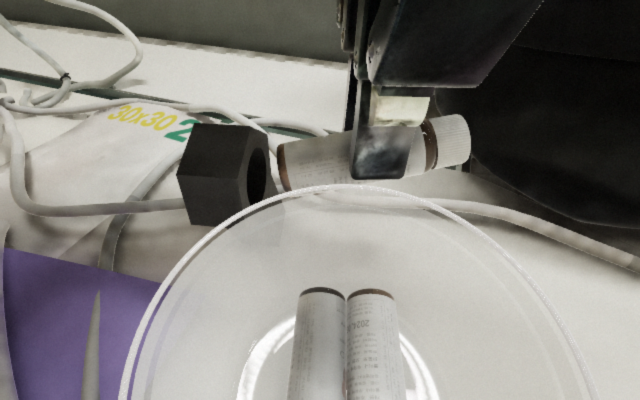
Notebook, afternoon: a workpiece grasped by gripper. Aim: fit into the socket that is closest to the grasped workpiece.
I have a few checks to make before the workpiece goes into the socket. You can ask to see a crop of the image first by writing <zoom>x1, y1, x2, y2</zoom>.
<zoom>190, 0, 510, 320</zoom>
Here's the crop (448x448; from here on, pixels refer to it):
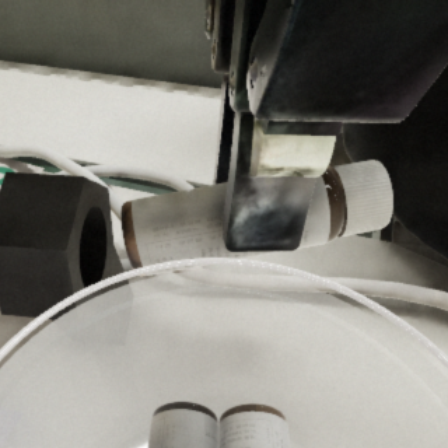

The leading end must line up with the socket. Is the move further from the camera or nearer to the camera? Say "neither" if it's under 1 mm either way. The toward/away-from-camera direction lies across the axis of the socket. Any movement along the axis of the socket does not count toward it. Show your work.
Leading end at (128, 240), socket at (94, 249)
Gap along the axis ≈ 11.6 mm
Pushed straight in, it lands at (93, 237)
Its miss has a component of 2.2 px nearer to the camera
Scale that way ≈ 0.98 px/mm
Offset = 2.2 / 0.98 = 2.2 mm
Answer: Further

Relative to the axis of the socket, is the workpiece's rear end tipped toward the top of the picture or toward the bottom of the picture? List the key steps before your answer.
Leading end at (128, 240)
50 mm back along its center line: (288, 210)
If it were straight, that would be at (291, 251)
The difference has a component of 41.3 px toward the top of the picture
At about 3.32 px/mm, that's 41.3 / 3.32 = 12.4 mm
Its rear end leans asin(12.4 / 50) = 14° that way, so its leading end points toward the bottom of the picture
Answer: Up

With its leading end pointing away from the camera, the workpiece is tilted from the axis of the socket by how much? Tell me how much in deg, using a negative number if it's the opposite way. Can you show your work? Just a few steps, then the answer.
If it were straight, the workpiece would be seen about 77° from end-on
It's seen about 81° from end-on
Its rear end leans 81 - 77 = 4° further from the camera, so its leading end points nearer to the camera
Answer: -4

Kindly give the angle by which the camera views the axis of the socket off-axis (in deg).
72

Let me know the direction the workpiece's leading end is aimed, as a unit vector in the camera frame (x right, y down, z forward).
[-0.98, 0.18, 0.05]

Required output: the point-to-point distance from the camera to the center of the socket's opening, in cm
14.3 cm

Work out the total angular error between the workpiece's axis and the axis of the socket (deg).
15
